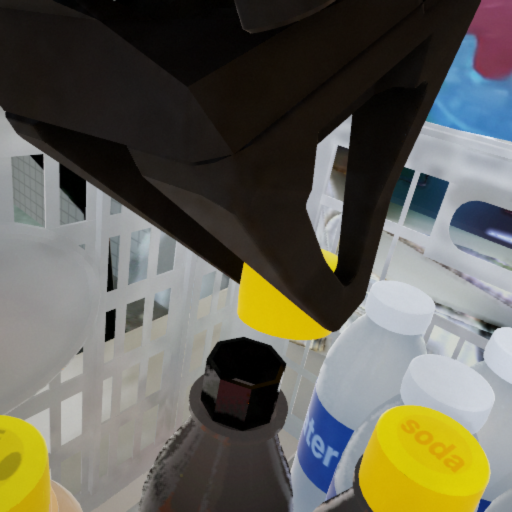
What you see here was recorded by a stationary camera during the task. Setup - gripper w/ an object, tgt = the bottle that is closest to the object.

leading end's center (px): [285, 317]
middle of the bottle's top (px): [247, 361]
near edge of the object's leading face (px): [281, 338]
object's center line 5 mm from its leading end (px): [288, 301]
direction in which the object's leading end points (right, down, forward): [-0.15, 0.95, 0.28]
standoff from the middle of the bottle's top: 14.1 mm
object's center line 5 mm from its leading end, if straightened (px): [288, 302]
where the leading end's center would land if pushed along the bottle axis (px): [275, 356]

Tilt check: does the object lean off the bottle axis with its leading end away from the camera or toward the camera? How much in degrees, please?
toward, 9 deg

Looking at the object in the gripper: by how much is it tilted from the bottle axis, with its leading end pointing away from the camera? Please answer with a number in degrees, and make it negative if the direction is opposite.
-9

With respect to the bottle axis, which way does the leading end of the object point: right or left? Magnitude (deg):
right, 3 deg

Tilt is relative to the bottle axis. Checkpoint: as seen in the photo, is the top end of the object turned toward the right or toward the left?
left

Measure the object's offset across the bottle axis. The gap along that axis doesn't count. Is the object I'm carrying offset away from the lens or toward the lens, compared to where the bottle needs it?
It's offset away from the lens.

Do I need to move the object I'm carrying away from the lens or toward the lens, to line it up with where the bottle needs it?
I need to move it toward the lens.
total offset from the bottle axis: 9.4 mm
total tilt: 10 deg
